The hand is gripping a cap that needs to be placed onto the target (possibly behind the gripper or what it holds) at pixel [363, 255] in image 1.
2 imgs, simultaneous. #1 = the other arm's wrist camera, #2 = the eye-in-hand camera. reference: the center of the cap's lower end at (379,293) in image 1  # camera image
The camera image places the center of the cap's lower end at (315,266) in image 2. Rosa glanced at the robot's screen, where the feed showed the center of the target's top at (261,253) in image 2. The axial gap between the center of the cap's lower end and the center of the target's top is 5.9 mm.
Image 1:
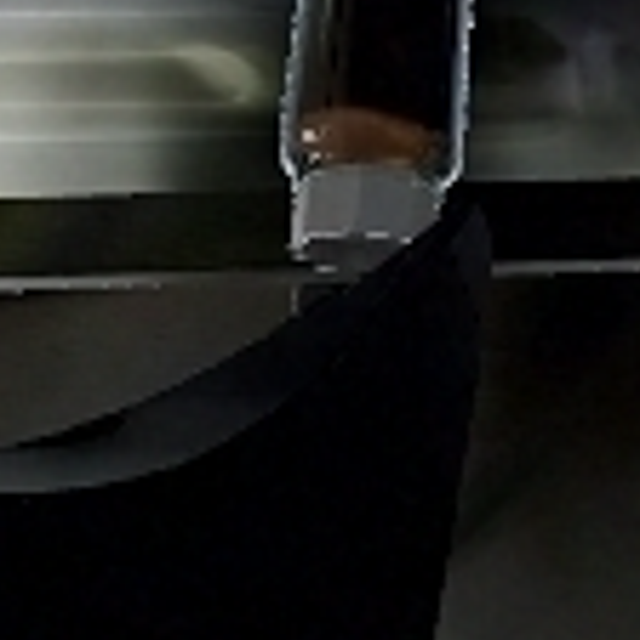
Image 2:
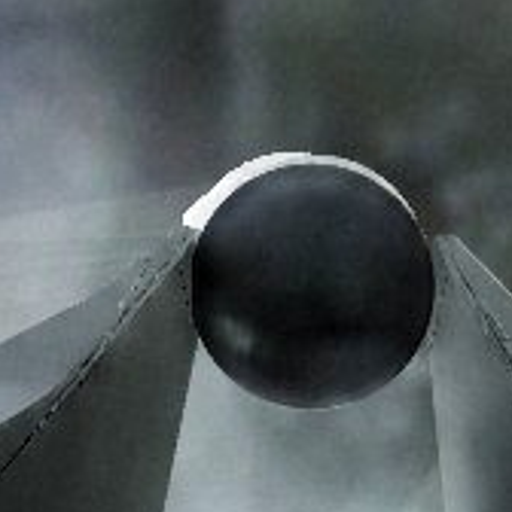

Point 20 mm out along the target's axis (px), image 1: (355,342)
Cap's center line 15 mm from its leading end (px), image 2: (312,283)
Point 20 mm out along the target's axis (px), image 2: (233,254)
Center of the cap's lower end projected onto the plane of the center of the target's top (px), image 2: (320,265)
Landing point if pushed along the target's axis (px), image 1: (381,269)

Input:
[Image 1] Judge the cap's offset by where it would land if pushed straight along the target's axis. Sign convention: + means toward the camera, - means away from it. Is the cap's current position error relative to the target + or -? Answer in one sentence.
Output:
The error is -.

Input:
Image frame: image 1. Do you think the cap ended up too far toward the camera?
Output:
No

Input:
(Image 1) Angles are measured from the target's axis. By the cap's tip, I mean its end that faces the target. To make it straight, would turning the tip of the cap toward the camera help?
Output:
No

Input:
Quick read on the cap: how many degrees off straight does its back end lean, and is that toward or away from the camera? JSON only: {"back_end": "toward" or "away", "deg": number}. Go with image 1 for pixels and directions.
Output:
{"back_end": "away", "deg": 11}

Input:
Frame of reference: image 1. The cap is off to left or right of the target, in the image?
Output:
Right

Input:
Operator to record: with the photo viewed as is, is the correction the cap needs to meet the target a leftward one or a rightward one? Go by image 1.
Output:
Leftward

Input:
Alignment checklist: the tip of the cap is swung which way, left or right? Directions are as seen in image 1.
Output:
right
